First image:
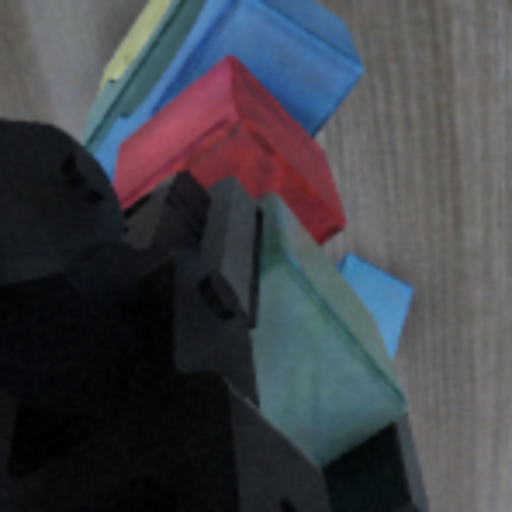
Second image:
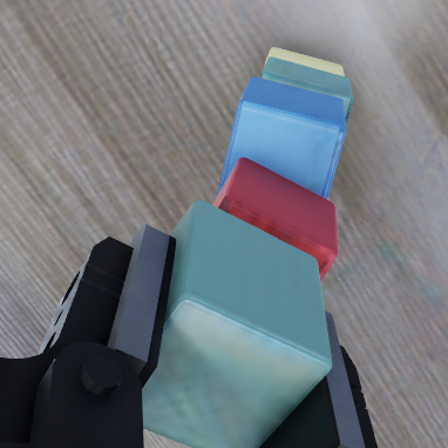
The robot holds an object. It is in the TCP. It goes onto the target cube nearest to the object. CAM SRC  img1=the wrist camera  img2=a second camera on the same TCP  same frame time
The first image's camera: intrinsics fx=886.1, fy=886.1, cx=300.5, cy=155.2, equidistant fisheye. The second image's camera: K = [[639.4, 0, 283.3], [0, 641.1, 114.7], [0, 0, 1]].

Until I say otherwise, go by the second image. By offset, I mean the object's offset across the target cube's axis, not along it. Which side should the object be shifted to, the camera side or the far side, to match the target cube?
The far side, 5.3 mm.
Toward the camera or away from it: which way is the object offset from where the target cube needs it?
Toward
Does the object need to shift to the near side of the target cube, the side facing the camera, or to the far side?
far
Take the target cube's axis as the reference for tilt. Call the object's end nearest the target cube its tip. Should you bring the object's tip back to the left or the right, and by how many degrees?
The right, 7.0°
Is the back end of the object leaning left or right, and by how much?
Right, 7.0°
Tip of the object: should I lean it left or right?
Right.
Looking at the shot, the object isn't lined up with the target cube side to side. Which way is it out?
Left
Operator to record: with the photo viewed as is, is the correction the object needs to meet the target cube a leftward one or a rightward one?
Rightward
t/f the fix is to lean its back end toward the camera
true
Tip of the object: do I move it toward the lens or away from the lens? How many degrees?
Away from the lens, 8.7°
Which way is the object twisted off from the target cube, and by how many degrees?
Clockwise, 5.2°
